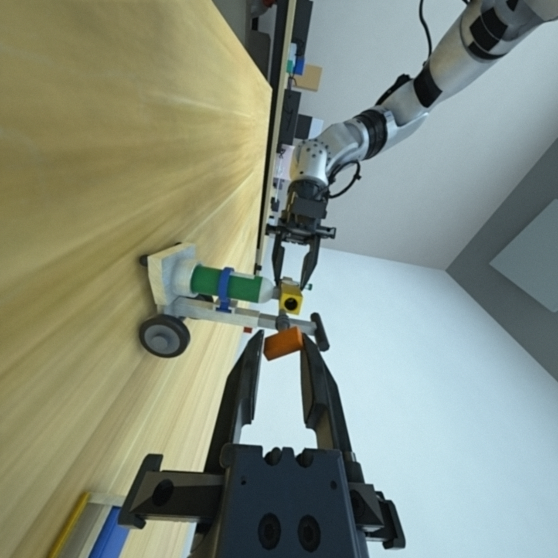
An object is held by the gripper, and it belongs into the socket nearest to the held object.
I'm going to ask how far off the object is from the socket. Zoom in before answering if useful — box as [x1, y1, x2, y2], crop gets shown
[210, 260, 310, 360]
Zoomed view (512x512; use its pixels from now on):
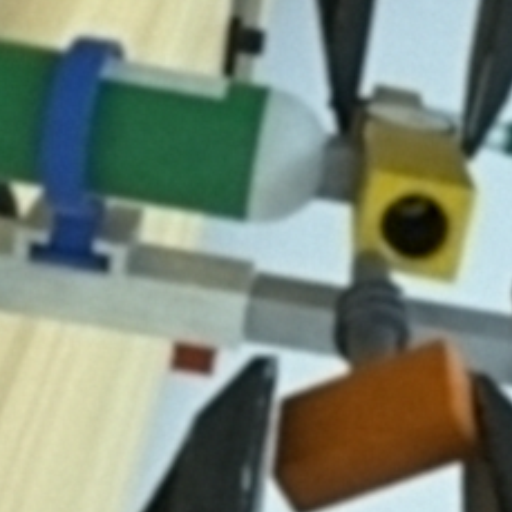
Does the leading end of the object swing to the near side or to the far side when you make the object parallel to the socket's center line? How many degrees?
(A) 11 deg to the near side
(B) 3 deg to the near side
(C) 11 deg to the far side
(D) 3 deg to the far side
C
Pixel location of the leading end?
(370, 253)
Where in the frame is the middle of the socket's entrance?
(414, 228)
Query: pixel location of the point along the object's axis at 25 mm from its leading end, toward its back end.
(371, 340)
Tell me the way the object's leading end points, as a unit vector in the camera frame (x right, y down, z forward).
[0.01, -0.38, 0.93]
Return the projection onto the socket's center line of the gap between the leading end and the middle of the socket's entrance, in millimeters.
14 mm
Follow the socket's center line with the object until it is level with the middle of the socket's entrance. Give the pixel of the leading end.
(369, 228)
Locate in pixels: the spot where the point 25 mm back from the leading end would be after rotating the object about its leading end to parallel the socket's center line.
(371, 312)
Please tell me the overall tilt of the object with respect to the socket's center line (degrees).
11 deg
